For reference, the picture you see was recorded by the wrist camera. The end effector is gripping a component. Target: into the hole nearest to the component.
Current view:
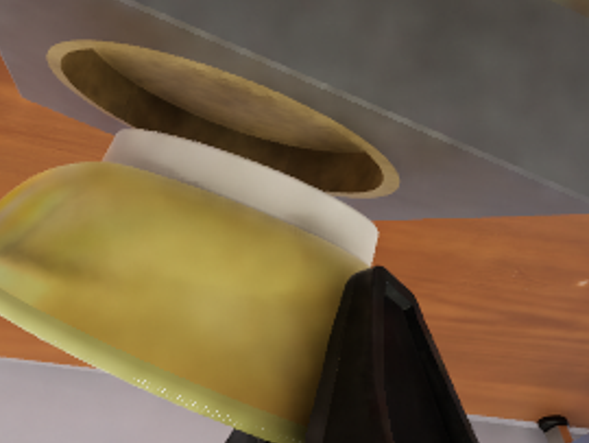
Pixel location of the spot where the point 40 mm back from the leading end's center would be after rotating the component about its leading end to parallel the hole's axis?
[185, 339]
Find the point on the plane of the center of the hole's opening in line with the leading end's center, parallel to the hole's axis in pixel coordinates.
[258, 140]
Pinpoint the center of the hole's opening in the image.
[215, 130]
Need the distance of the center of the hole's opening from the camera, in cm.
16.0 cm
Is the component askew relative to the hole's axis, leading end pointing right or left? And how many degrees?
Right, 1 deg
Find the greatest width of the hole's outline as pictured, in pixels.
343 px
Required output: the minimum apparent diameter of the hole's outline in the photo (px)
82 px
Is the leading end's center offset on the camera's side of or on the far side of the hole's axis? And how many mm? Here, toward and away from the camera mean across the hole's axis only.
Unclear from this view: probably between 14 mm to the camera's side and 3 mm to the camera's side. A closer look or another angle would help.
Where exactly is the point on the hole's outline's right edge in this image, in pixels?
[374, 189]
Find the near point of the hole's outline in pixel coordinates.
[226, 78]
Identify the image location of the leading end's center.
[242, 184]
